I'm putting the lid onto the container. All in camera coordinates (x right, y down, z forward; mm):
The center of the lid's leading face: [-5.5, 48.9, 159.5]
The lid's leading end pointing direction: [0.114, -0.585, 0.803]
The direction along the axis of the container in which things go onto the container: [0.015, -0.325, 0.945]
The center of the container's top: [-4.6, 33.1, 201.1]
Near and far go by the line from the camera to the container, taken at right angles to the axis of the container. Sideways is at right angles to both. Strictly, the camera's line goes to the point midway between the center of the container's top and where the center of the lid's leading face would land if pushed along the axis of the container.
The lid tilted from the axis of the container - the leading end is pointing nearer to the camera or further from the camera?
Nearer

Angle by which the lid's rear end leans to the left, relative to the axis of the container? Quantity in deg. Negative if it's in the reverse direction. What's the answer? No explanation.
4

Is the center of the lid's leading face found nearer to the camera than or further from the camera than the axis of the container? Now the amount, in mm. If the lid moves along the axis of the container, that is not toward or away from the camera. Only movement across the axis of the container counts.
1.4 mm further
